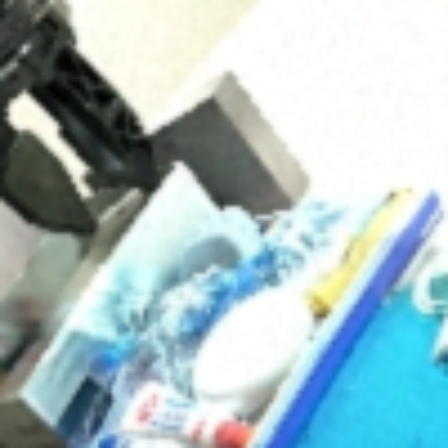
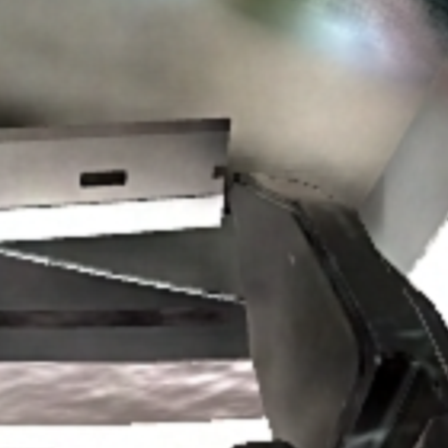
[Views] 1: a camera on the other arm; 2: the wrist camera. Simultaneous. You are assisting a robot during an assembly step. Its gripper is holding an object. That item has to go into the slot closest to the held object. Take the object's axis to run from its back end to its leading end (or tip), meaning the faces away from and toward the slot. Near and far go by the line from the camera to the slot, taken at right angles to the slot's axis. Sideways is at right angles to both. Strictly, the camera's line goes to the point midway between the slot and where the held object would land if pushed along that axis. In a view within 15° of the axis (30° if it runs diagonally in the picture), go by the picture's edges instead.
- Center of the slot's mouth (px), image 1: (141, 164)
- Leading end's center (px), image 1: (129, 194)
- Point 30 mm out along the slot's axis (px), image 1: (111, 213)
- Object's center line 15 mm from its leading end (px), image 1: (116, 222)
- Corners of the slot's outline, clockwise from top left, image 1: (107, 181), (171, 139), (177, 146), (112, 188)
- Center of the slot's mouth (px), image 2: (111, 318)
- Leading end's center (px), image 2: (101, 233)
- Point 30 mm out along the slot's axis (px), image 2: (117, 178)
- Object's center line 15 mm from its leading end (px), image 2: (104, 150)
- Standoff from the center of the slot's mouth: 18 mm
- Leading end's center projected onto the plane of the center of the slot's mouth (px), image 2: (98, 310)
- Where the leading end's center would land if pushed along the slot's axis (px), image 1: (147, 165)
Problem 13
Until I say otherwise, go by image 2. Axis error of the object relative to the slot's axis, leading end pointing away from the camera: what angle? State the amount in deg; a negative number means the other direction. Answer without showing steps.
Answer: -6
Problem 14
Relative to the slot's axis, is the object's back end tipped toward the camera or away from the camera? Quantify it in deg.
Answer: Away, 6°
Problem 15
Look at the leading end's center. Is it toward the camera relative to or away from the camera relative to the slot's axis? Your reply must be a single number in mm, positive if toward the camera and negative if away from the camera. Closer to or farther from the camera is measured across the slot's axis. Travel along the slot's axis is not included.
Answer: -2
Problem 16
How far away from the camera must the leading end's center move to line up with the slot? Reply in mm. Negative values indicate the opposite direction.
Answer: -2
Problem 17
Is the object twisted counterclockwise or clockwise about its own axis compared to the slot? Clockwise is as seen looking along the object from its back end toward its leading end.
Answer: Counterclockwise
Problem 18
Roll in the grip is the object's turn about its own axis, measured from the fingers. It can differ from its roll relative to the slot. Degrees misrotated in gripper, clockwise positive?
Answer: -6°
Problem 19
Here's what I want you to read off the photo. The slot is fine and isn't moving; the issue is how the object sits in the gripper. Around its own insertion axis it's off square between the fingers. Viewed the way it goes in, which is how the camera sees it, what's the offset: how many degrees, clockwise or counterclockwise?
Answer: 6 degrees counterclockwise
